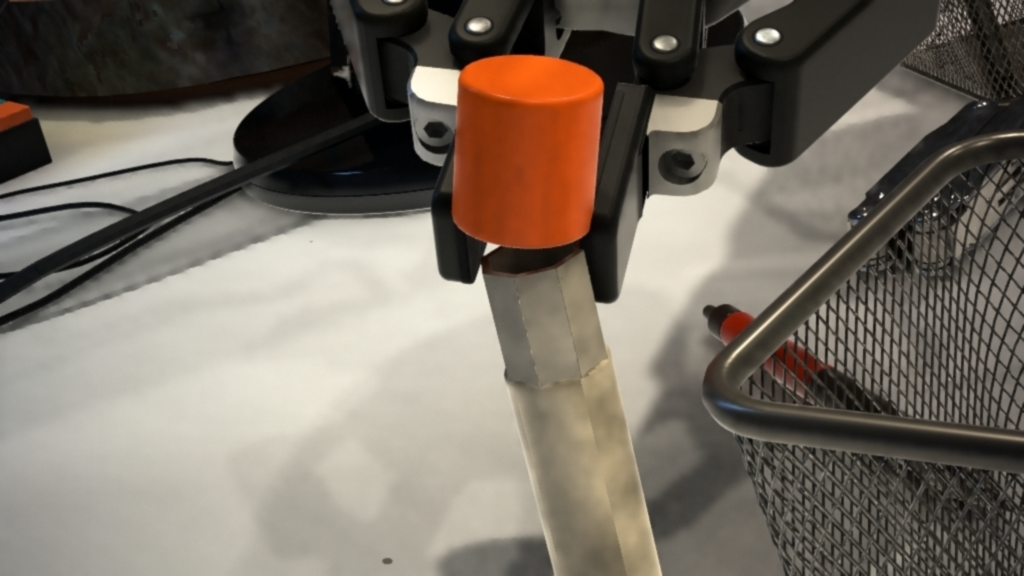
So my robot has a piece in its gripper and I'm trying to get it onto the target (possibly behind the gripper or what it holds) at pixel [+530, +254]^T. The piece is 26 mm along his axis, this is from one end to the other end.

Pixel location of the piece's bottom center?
[521, 221]
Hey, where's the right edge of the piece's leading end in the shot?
[591, 223]
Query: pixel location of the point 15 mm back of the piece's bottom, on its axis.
[527, 140]
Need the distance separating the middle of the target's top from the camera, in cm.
32.0 cm
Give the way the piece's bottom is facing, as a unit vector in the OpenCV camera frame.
[-0.06, 0.90, 0.43]
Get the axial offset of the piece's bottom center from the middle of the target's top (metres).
0.0061
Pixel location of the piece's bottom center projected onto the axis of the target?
[523, 221]
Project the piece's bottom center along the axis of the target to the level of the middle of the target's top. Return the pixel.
[529, 253]
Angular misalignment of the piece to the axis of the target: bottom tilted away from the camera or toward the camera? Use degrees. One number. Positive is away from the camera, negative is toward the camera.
3
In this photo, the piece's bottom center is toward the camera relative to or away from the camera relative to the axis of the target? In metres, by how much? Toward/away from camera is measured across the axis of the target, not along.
0.0002 m away
